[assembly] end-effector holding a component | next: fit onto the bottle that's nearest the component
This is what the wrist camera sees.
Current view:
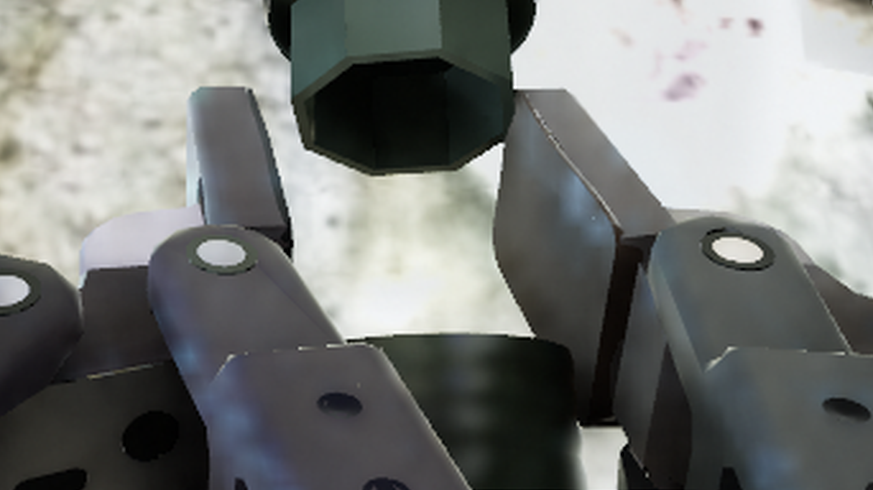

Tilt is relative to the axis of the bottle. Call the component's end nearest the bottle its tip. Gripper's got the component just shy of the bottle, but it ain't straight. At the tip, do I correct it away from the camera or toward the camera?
Away
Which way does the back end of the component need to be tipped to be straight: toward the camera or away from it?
The back end needs to be tipped toward the camera.
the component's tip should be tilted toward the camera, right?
no
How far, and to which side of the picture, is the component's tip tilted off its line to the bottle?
2° to the left
